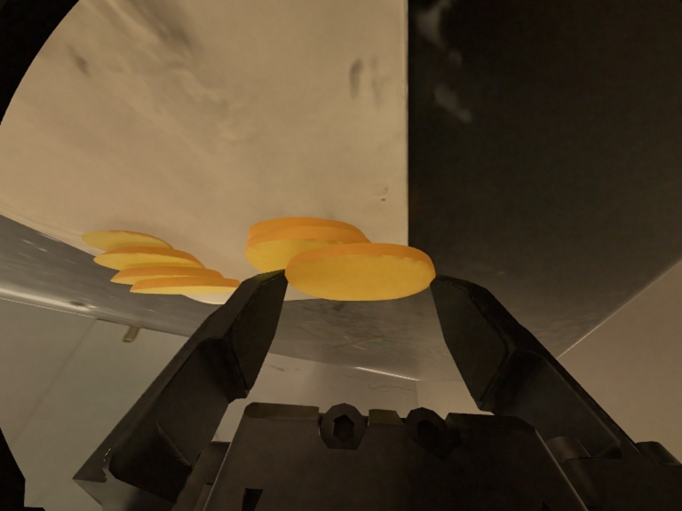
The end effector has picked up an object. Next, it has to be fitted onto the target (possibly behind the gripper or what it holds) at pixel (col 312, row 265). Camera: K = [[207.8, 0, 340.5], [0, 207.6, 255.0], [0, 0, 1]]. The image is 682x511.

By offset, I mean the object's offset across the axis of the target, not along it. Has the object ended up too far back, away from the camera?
No
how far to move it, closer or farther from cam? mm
farther, 6 mm
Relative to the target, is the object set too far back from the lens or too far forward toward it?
Too far forward toward the lens, 6 mm.
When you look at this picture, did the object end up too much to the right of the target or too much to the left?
right
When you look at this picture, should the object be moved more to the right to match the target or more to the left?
left
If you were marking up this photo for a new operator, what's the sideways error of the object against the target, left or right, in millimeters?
Right, 25 mm
